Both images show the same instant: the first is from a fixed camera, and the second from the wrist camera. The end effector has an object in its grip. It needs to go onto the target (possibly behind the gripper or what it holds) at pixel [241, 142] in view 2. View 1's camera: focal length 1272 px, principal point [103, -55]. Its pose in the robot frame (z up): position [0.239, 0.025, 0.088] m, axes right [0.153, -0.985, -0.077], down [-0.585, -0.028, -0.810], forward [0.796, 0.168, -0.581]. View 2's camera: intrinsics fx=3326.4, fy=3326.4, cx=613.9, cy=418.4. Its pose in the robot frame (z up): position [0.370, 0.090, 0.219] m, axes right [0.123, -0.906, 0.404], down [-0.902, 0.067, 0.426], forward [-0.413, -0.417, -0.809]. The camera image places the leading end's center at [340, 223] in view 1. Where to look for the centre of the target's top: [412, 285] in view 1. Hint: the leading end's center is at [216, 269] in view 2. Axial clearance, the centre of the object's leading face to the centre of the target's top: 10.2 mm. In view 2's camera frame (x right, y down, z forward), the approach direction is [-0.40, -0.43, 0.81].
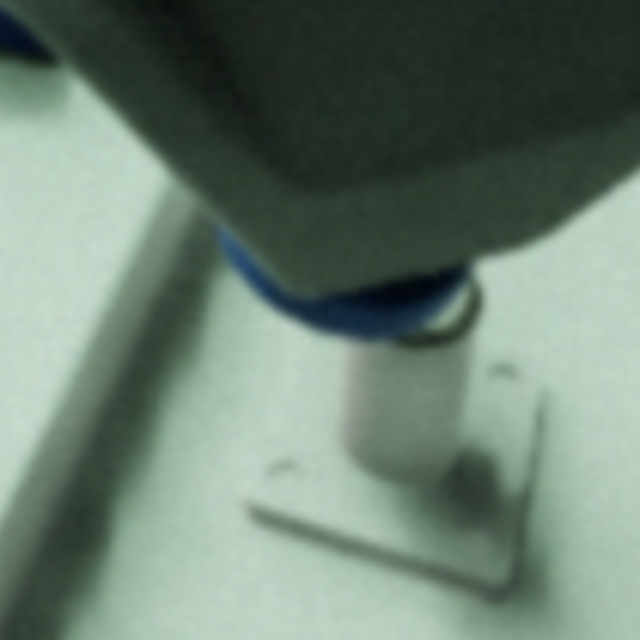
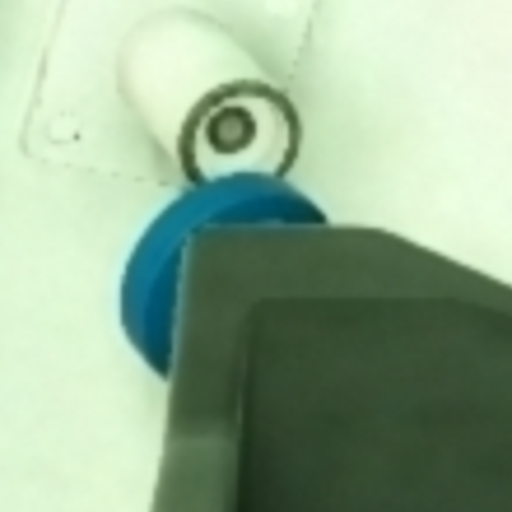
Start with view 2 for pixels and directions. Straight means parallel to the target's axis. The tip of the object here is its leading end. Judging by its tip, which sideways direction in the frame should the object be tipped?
Right
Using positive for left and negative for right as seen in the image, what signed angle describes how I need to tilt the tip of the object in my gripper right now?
-11°
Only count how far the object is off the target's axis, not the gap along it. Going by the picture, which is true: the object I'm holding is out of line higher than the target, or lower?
lower
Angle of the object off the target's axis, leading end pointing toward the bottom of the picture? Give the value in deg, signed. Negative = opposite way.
-8
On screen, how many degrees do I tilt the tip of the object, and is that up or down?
8°, down
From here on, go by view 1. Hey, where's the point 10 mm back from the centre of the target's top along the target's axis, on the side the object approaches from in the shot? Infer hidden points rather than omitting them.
[423, 171]
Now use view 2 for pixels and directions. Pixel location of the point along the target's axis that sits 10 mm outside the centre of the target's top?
[291, 199]
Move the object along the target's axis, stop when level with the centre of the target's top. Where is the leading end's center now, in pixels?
[168, 209]
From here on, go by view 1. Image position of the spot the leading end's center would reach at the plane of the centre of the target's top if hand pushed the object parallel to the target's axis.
[335, 340]
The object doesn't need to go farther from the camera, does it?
Yes, it does.
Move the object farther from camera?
Yes
